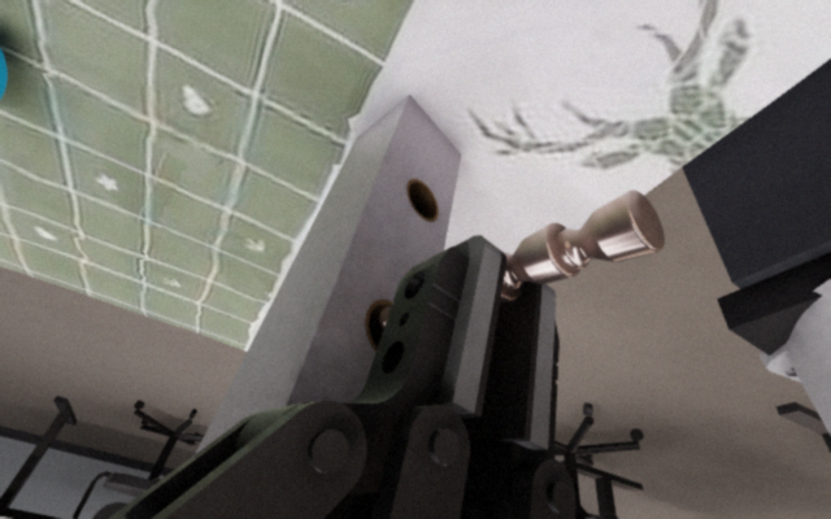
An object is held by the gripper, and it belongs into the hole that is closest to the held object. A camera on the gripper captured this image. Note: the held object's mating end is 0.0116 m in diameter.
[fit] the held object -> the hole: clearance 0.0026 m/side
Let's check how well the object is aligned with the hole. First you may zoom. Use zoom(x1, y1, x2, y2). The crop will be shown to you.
zoom(310, 240, 440, 370)
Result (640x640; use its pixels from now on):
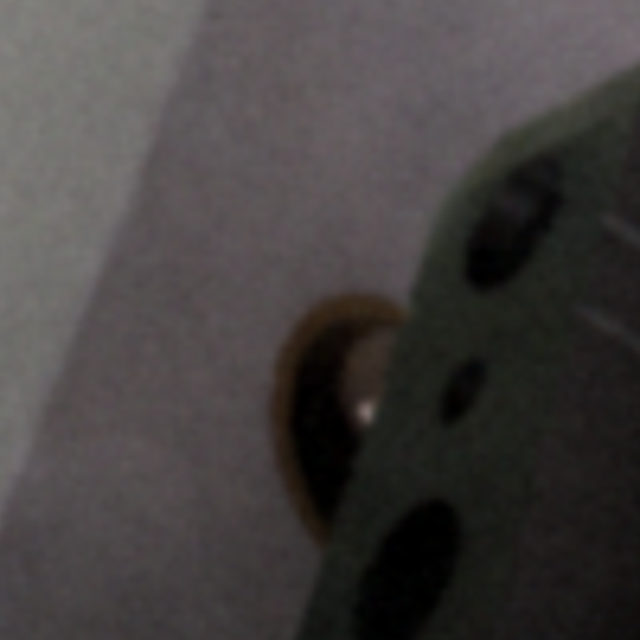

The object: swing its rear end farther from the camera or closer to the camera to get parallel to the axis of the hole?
Farther

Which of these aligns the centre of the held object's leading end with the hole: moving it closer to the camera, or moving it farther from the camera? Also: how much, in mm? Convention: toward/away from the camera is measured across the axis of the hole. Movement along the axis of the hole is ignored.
Farther, 0.3 mm

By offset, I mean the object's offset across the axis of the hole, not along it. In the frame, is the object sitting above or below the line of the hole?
Above

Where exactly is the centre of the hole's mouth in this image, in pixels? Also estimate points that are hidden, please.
[389, 443]

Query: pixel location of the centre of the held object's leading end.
[391, 397]

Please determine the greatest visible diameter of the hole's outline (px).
269 px

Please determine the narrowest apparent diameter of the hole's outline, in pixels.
180 px

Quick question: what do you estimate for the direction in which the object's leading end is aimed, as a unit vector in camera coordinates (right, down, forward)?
[-0.60, 0.33, 0.73]

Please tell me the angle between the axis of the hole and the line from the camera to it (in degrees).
48°

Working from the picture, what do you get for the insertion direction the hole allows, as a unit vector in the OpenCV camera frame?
[-0.73, 0.36, 0.58]

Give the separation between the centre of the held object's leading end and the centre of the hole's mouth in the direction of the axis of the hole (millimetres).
1.8 mm

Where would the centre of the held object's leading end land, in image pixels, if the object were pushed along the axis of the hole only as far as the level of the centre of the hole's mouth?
[372, 405]
